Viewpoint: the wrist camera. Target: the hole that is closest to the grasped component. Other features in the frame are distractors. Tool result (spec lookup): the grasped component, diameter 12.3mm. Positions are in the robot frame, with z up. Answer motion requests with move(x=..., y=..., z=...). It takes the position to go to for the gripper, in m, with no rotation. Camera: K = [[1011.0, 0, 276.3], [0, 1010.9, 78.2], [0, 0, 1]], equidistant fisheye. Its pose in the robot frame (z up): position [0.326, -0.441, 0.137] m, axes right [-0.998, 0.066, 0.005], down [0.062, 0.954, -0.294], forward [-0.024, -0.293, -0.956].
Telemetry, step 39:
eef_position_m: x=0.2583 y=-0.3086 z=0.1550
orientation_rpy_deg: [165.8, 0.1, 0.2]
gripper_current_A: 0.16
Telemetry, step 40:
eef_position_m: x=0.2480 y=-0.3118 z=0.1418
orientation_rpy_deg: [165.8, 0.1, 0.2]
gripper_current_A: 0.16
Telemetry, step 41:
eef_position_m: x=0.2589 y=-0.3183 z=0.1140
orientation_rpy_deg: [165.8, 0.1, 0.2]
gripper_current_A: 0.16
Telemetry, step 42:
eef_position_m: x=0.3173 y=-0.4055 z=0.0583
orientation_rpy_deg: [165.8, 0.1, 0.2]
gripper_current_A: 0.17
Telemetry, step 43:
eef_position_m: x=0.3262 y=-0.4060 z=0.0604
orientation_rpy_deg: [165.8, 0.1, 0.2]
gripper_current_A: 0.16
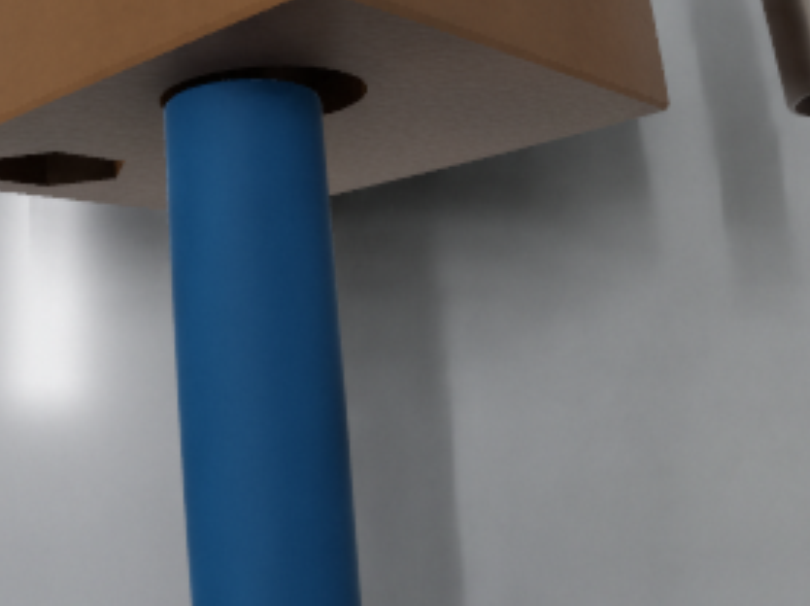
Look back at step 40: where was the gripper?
x=0.2480 y=-0.3118 z=0.1418

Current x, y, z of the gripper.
x=0.3262 y=-0.4060 z=0.0604

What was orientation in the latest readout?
[165.8, 0.1, 0.2]

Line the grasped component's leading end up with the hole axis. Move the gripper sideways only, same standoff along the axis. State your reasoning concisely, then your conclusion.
Now at x=0.3262 y=-0.4060 z=0.0604
Move by x=-0.0017 y=0.0000 z=-0.0026
x: 0.3262 - 0.0017 = 0.3245
y: -0.4060 + 0.0000 = -0.4060
z: 0.0604 - 0.0026 = 0.0578
Final answer: move(x=0.3245, y=-0.4060, z=0.0578)
